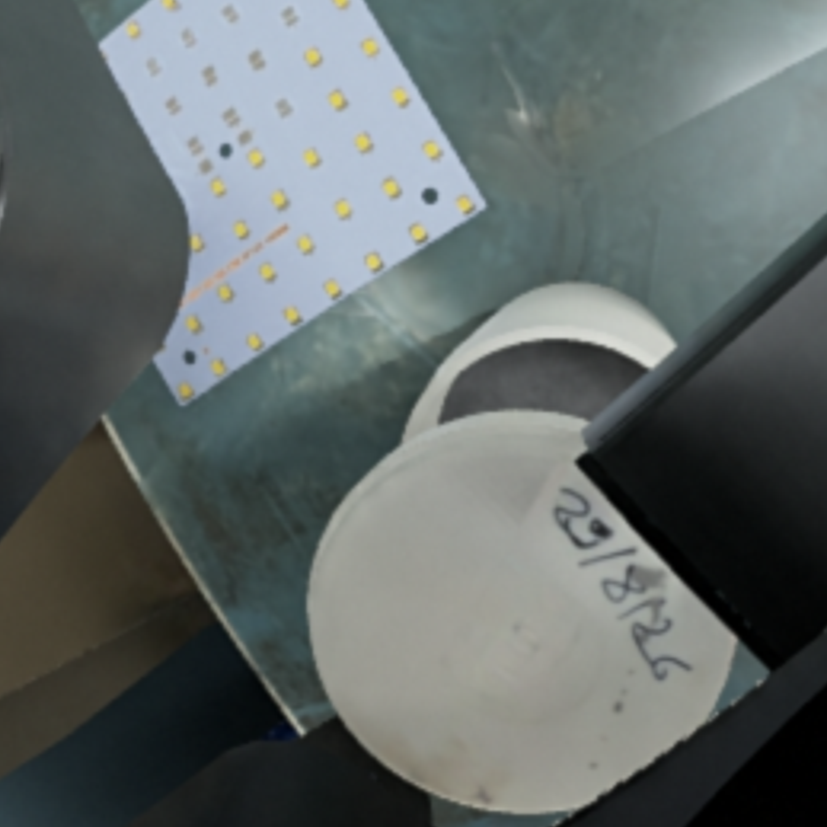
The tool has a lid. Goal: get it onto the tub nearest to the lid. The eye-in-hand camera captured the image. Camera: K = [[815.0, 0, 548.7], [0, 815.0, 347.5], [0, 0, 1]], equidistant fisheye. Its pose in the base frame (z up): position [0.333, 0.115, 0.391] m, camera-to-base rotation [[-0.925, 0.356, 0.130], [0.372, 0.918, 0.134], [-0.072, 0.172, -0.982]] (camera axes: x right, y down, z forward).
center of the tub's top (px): (557, 488)
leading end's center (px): (523, 604)
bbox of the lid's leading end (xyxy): [329, 409, 724, 765]
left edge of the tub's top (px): (397, 455)
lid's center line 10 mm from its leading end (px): (519, 633)
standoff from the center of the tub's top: 12 mm
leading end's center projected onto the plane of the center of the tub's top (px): (530, 572)
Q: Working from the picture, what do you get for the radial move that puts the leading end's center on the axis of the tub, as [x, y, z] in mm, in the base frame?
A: [-9.9, -12.5, 0.0]
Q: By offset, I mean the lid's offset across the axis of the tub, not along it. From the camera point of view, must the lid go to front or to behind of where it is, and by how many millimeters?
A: To front, 16 mm
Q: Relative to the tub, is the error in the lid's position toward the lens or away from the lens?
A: Away from the lens
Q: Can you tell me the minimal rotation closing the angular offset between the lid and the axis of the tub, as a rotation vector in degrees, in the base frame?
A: [-2, 3, 0]
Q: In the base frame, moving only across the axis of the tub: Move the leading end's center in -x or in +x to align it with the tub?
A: -x
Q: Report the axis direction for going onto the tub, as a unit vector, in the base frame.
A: [0.00, 0.00, -1.00]
